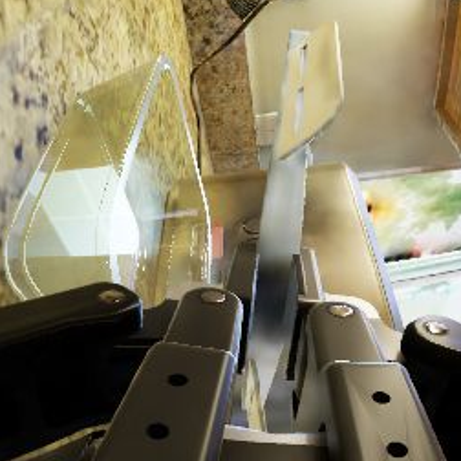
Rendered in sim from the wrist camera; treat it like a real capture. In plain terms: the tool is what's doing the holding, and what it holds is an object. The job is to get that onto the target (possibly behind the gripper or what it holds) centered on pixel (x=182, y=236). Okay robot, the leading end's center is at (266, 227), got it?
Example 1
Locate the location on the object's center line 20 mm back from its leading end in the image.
(302, 231)

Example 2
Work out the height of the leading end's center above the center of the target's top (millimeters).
46.8 mm

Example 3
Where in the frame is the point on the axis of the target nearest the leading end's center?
(266, 228)

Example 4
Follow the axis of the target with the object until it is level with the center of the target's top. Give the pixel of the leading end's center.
(182, 234)

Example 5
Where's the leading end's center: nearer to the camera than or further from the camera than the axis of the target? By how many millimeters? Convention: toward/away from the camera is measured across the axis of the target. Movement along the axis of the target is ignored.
Hard to tell from this view: probably between 7.0 mm nearer and 12.0 mm further. A closer look or another angle would help.

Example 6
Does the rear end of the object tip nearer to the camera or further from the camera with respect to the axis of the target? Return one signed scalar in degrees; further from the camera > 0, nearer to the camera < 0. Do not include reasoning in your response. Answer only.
0

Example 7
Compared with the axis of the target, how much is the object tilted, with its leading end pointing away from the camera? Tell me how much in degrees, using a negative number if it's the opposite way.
0

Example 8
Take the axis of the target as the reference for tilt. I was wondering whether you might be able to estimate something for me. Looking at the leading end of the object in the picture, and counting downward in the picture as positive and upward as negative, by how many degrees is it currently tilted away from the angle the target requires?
-13°
